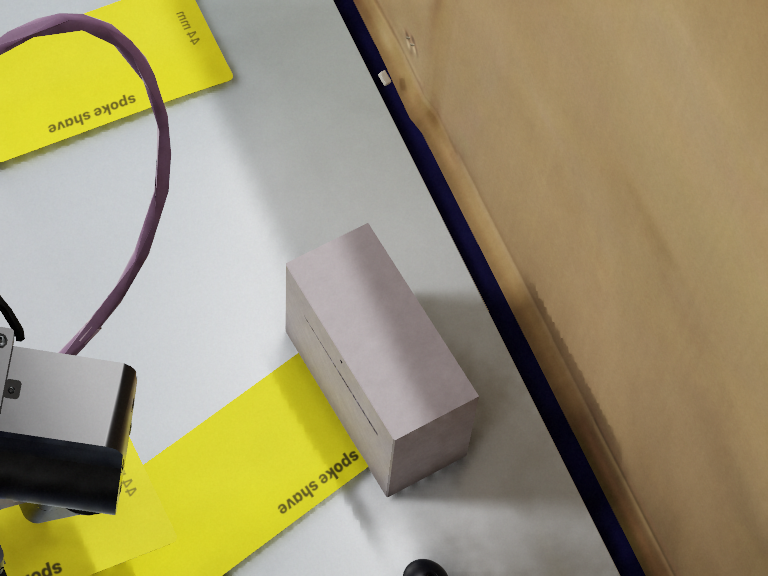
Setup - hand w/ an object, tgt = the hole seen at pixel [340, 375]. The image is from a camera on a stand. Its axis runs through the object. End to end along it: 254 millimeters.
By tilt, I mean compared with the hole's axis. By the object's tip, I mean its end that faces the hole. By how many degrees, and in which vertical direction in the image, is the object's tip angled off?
6° down
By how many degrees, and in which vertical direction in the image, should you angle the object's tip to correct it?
6° up
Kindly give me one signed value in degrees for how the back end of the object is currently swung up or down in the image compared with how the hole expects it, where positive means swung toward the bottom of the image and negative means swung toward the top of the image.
-6°
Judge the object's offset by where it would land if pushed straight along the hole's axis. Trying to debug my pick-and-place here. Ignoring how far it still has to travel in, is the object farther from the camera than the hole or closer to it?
Closer
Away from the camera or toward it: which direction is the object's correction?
Away from the camera.
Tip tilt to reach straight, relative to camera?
5° toward the camera.
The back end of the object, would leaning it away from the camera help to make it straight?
Yes
